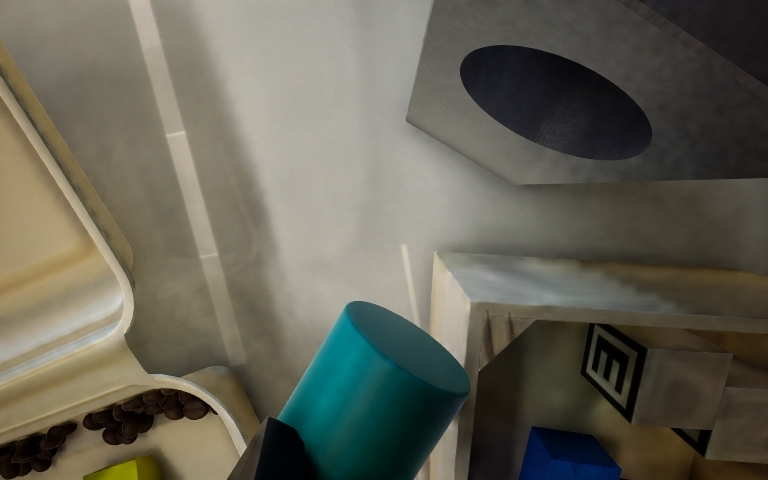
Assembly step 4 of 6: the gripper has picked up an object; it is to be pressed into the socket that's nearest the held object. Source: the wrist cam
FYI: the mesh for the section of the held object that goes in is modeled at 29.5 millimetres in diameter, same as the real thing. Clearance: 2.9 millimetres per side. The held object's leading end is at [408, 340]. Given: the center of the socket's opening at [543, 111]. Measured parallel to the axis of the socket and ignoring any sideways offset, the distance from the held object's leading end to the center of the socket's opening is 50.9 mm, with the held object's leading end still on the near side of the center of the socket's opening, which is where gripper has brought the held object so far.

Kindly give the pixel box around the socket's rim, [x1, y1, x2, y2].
[459, 45, 652, 160]
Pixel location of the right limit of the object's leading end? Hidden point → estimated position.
[473, 384]
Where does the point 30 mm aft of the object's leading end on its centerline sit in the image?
[334, 459]
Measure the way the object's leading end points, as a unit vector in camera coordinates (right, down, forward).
[0.51, -0.86, -0.07]
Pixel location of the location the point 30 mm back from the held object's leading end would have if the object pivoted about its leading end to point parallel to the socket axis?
[338, 451]
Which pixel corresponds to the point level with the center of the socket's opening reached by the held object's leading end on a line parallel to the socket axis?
[554, 111]
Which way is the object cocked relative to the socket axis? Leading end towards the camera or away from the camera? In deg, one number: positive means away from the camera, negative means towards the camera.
5
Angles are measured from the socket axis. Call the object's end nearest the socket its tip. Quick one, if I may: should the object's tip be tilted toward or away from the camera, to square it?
Toward
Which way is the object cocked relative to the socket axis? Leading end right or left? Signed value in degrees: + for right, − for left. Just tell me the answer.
0
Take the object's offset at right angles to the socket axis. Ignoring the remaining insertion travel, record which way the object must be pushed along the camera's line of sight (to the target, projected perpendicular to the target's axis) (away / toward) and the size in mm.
Away, 1.7 mm
